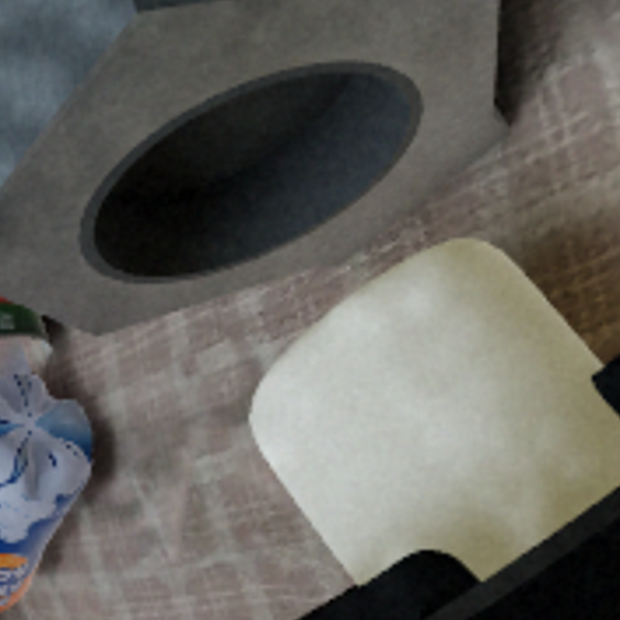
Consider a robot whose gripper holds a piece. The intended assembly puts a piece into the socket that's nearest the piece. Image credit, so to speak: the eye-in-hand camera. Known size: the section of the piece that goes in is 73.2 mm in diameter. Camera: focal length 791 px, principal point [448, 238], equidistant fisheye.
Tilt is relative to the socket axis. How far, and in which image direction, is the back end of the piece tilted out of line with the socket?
10° to the right
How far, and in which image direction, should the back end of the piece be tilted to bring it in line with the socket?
10° to the left
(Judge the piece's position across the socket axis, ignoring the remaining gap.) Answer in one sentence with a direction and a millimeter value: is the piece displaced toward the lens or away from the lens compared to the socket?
It is displaced 16.1 mm away from the lens.
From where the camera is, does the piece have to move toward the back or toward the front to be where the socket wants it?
front
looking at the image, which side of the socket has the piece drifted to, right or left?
right
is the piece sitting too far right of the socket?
yes
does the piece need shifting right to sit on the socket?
no
